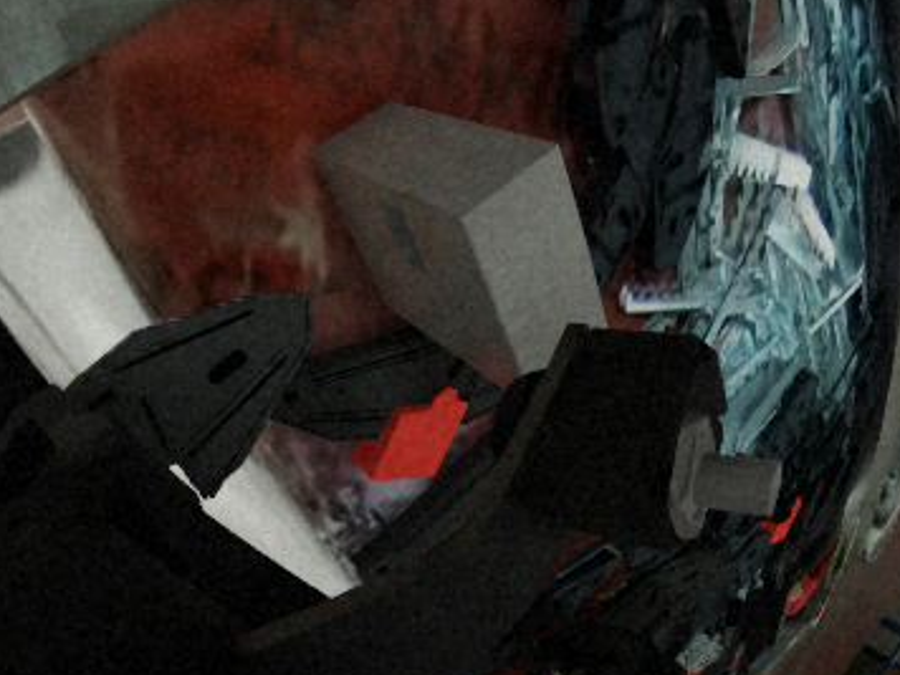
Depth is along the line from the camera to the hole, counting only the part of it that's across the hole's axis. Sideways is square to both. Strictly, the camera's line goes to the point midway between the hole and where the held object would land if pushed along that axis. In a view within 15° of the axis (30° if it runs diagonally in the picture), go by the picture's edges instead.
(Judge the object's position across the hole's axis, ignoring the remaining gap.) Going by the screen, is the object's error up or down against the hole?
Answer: The error is up on the screen.
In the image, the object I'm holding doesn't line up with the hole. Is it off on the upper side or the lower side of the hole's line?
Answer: upper
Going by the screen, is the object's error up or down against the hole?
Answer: The error is up on the screen.
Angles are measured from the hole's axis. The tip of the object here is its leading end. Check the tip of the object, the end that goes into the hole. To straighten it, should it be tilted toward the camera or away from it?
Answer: Toward the camera
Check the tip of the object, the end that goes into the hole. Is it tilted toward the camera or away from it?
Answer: Away from it
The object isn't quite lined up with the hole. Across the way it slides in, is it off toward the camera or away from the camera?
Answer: away
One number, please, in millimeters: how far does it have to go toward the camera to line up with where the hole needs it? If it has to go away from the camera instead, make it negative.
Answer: +4.4 mm
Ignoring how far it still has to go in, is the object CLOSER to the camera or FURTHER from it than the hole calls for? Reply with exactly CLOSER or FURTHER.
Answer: FURTHER
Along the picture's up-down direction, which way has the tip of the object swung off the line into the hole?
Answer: Upward
